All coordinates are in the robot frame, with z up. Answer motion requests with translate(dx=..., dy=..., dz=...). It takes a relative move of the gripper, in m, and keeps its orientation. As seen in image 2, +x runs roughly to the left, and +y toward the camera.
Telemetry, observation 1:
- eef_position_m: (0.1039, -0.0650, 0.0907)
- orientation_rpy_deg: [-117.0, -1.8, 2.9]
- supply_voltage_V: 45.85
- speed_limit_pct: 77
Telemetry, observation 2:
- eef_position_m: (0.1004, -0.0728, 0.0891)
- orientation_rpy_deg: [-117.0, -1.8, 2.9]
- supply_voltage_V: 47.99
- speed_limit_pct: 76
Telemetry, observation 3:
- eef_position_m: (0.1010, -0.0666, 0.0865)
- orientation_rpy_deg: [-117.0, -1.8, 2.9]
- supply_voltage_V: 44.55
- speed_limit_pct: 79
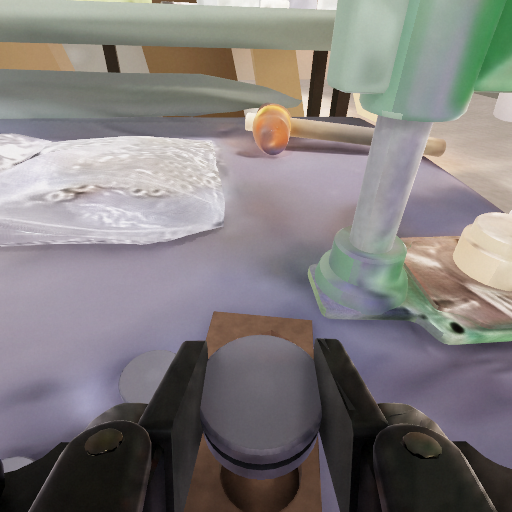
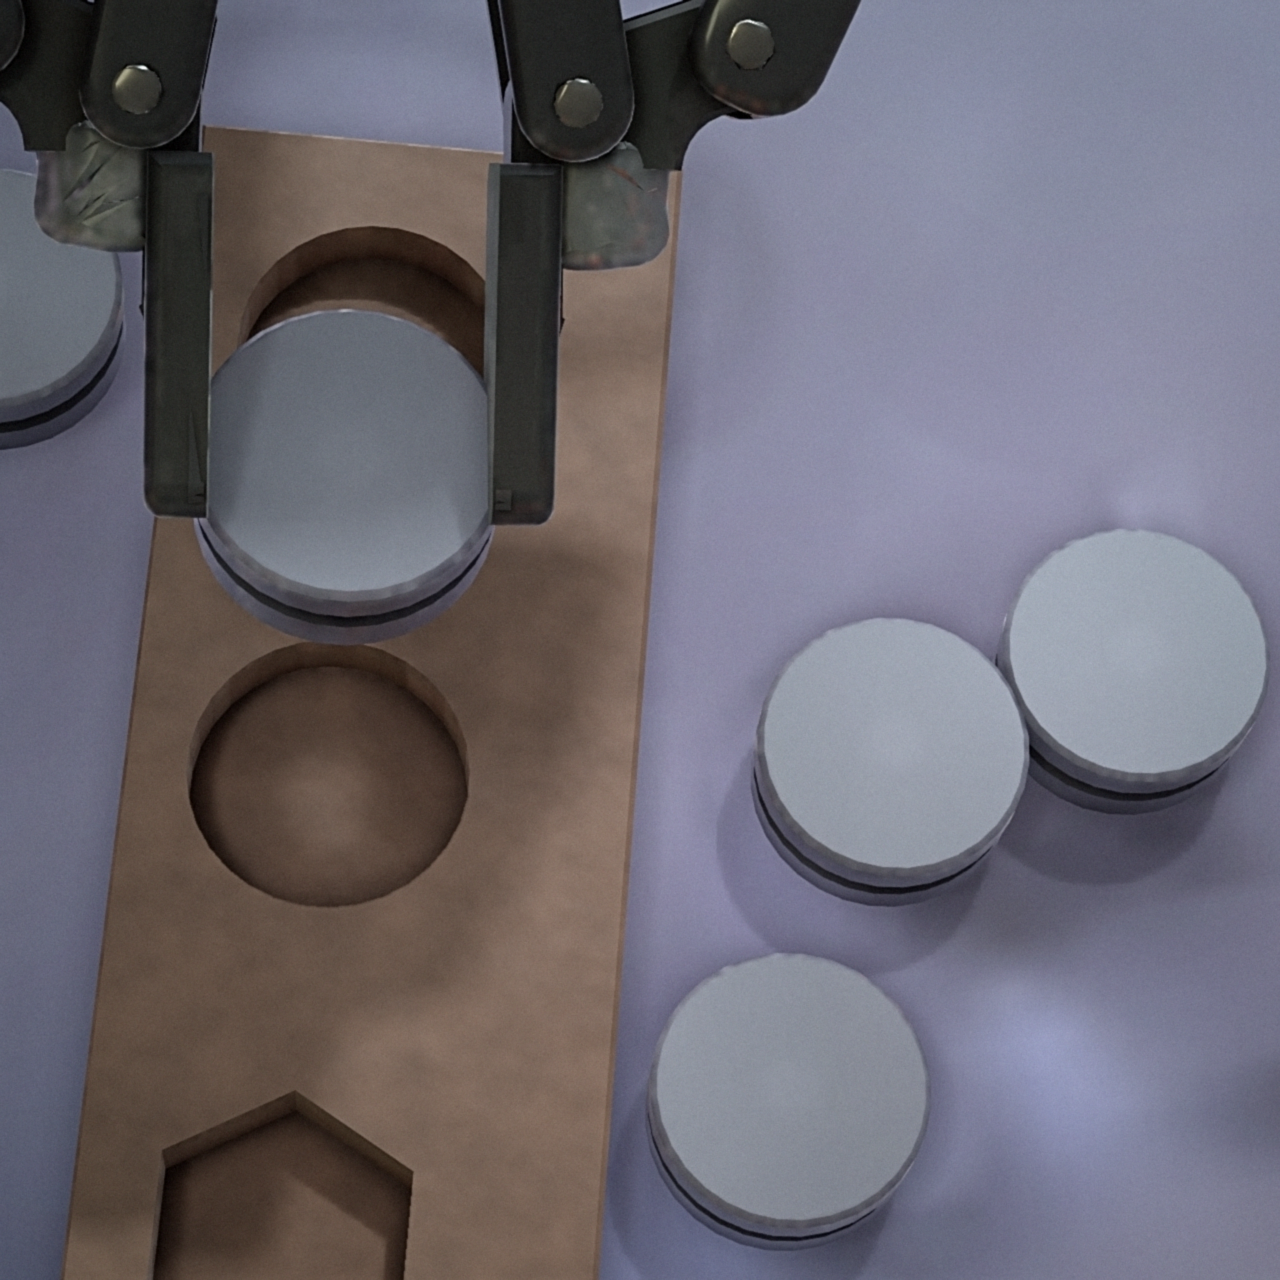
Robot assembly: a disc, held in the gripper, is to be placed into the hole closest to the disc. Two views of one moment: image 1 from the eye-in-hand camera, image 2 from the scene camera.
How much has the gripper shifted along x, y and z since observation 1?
(-0.0029, -0.0016, -0.0042)

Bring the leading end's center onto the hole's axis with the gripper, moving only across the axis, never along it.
translate(dx=0.0016, dy=0.0105, dz=0.0000)

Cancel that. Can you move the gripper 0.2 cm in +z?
translate(dx=0.0000, dy=0.0000, dz=0.0020)
